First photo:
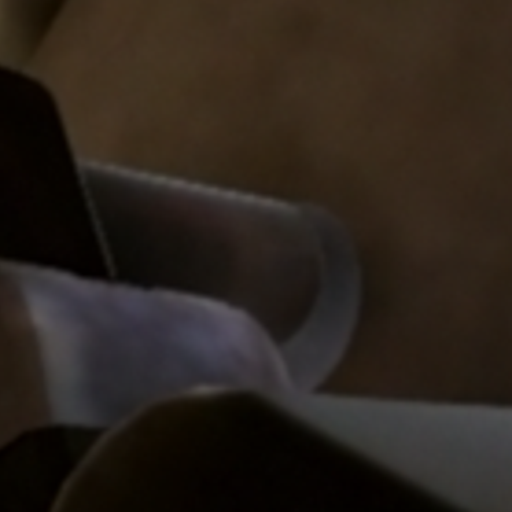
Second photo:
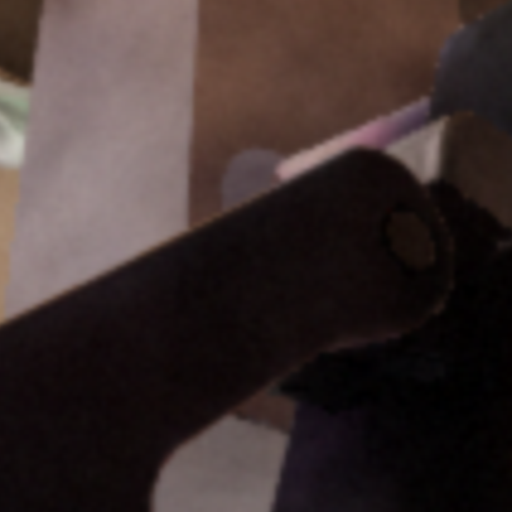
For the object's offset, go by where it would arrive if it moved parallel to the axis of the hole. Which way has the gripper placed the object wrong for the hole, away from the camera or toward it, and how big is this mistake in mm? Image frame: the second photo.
Away from the camera, 2.3 mm.
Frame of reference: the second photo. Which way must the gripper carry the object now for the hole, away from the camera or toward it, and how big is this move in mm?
Toward the camera, 2.3 mm.
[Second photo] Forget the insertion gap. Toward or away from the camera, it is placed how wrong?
Too far away from the camera
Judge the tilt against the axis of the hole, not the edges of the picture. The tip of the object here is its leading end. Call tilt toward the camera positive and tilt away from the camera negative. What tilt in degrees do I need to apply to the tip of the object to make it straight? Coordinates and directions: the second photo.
+6°
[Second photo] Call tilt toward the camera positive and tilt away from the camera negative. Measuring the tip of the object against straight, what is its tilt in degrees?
-6°
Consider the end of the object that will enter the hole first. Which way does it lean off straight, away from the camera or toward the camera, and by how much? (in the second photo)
Away from the camera, 6°
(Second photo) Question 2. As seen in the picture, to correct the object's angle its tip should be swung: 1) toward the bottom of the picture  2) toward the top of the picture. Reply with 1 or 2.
1
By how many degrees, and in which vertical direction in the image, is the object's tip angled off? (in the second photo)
5° up
